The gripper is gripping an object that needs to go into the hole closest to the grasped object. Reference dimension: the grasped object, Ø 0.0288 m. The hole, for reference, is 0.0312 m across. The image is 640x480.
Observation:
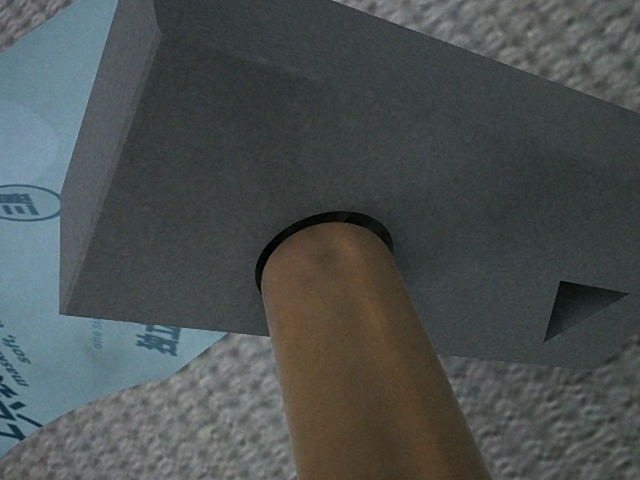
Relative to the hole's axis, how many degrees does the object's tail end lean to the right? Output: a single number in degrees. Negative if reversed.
-1
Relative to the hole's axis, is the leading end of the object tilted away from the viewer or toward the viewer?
Away
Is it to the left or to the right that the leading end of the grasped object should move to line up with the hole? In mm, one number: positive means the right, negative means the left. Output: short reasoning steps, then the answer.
Leading end at (326, 274), hole at (325, 265)
Gap along the axis ≈ 2.9 mm
Pushed straight in, it lands at (323, 265)
Its miss has a component of 1.9 px to the left
Scale that way ≈ 4.58 px/mm
Offset = 1.9 / 4.58 = 0.4 mm
=> 0.4
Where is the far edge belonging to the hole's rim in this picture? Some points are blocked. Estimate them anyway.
(340, 306)
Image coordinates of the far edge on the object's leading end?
(343, 321)
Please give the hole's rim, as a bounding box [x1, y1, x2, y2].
[255, 211, 393, 312]
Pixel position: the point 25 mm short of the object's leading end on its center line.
(352, 354)
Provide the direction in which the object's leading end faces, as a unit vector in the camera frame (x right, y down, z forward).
[-0.18, -0.56, 0.81]
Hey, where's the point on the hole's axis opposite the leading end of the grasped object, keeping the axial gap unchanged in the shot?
(328, 274)
